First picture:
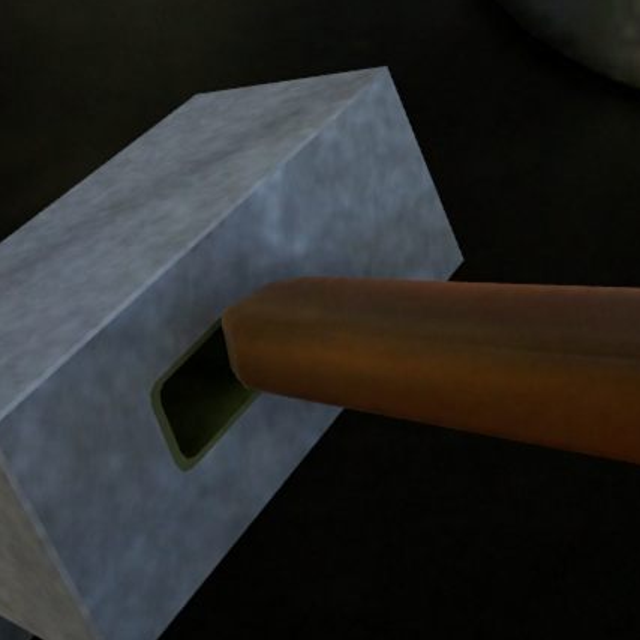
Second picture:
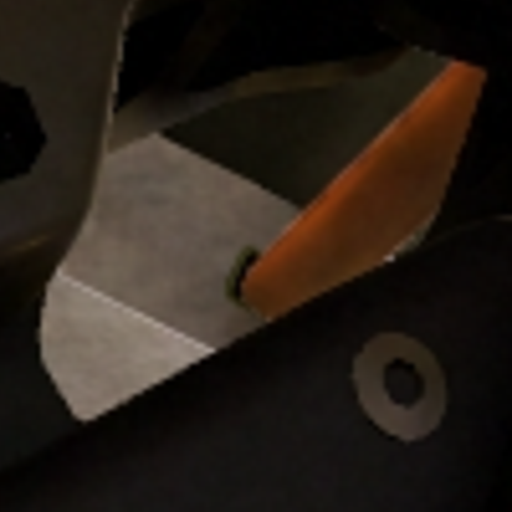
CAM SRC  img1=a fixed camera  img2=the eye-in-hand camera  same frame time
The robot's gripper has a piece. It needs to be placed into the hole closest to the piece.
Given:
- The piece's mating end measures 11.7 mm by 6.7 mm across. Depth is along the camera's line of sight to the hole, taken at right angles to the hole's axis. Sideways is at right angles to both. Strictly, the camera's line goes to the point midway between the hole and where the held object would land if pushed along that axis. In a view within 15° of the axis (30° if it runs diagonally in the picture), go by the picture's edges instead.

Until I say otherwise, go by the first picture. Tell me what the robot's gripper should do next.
Roll the piece 12° counterclockwise, as seen from its back end. Move the piece 5.6 mm toward the bottom of the picture and 2.5 mm to the far side. Then guide it straight in.
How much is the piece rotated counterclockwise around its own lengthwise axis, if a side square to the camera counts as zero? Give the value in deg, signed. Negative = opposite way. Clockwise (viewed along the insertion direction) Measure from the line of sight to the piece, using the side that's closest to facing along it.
29
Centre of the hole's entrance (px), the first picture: [212, 385]
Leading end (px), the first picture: [248, 327]
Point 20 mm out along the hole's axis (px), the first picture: [393, 417]
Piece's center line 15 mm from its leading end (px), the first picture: [392, 345]
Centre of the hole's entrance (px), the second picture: [280, 293]
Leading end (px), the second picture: [274, 304]
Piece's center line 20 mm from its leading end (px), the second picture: [340, 235]
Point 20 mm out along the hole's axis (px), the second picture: [344, 229]
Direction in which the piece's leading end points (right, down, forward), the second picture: [-0.48, 0.55, 0.68]
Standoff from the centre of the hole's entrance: 6.1 mm
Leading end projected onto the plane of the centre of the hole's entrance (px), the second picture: [255, 322]
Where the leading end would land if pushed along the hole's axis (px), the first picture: [200, 321]
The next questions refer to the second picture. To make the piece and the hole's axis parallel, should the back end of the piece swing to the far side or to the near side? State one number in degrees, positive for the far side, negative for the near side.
-1
